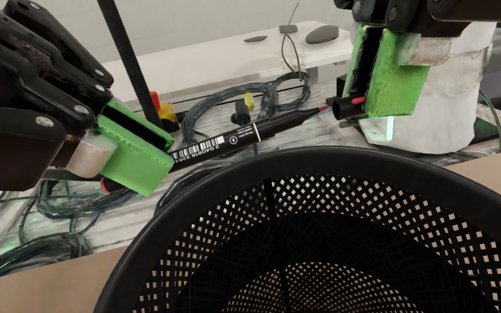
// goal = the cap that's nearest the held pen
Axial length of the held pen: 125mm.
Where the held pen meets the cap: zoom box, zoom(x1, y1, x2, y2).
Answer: zoom(280, 70, 380, 170)
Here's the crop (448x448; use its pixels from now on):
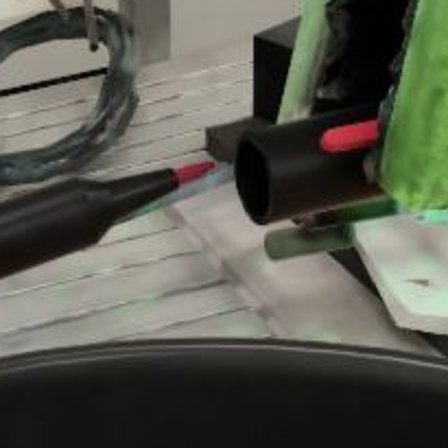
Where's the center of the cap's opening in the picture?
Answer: (252, 179)
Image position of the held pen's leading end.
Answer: (215, 163)
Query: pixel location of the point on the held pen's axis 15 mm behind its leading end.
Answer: (93, 207)
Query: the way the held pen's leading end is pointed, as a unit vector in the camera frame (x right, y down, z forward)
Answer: [0.94, -0.33, -0.03]
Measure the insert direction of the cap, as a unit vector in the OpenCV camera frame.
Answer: [0.97, -0.23, 0.04]
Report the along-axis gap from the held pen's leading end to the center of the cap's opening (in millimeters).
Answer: 2.2
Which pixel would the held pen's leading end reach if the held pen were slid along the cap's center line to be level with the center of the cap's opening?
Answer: (234, 159)
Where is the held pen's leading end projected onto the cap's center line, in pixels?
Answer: (233, 183)
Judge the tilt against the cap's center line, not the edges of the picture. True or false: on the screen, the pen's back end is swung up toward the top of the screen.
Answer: False
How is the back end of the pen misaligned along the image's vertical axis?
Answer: Tilted down
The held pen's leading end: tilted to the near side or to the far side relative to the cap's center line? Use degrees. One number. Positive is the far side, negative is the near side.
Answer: -3
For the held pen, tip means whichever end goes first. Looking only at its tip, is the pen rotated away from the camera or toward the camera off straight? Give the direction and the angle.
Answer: Toward the camera, 3°
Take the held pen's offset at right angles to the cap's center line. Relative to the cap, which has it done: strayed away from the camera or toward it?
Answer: away
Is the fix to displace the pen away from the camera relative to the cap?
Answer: No
